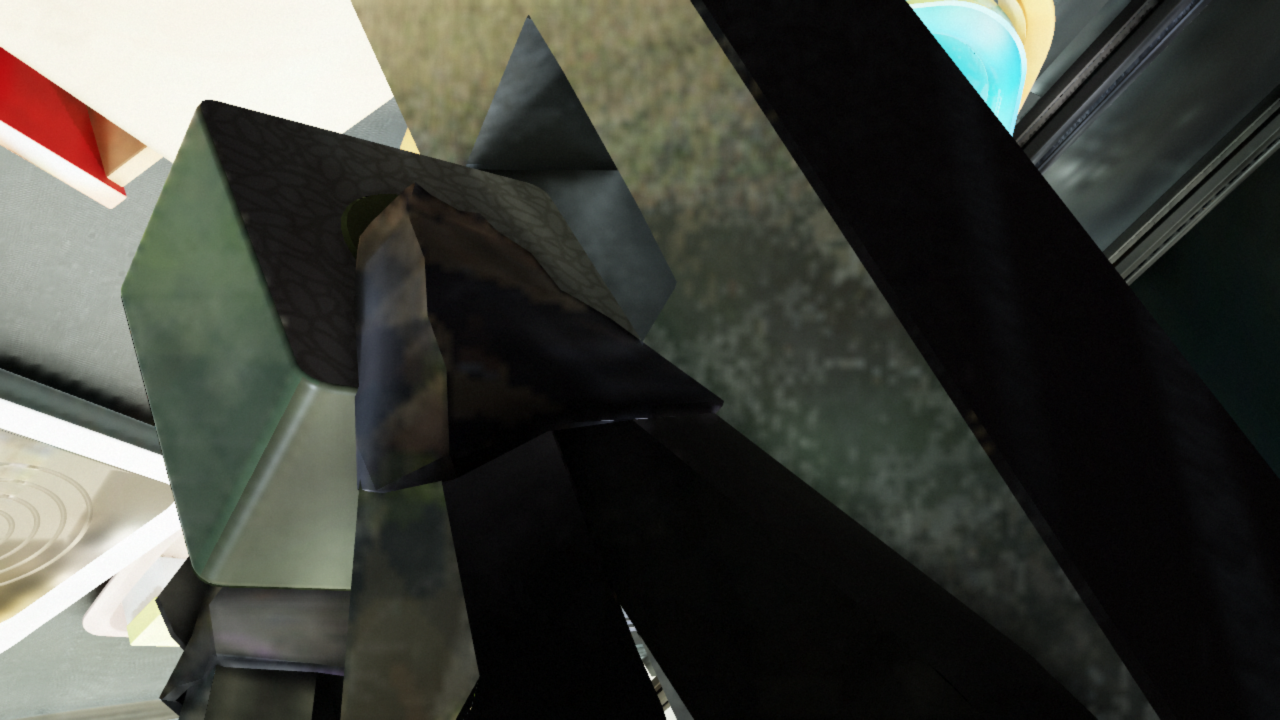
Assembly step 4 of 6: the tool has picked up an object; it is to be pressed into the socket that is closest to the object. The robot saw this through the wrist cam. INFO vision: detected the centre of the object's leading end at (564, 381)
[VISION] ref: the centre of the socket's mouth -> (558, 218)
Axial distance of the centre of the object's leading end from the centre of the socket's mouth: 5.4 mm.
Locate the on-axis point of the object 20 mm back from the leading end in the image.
(383, 353)
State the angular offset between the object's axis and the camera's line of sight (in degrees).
54
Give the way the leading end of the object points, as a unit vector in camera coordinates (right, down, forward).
[0.77, 0.13, 0.63]
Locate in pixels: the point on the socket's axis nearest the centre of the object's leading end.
(513, 219)
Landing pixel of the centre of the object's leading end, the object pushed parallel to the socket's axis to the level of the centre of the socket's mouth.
(610, 377)
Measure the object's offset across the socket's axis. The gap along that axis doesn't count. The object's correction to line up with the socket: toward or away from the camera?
Away
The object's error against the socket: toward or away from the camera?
Toward
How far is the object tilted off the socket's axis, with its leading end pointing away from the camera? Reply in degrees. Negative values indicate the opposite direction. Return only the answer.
6
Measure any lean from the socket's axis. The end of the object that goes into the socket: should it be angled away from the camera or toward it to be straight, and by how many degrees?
Toward the camera, 6°
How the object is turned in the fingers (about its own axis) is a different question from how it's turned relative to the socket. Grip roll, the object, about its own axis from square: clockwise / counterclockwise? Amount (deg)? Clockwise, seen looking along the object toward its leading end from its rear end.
10 degrees counterclockwise
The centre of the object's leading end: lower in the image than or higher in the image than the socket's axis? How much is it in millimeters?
17 mm lower
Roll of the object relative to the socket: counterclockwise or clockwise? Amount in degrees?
9 degrees counterclockwise
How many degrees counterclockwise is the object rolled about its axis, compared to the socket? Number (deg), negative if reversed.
9
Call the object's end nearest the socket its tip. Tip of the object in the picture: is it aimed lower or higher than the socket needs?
lower
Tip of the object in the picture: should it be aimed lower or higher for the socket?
higher
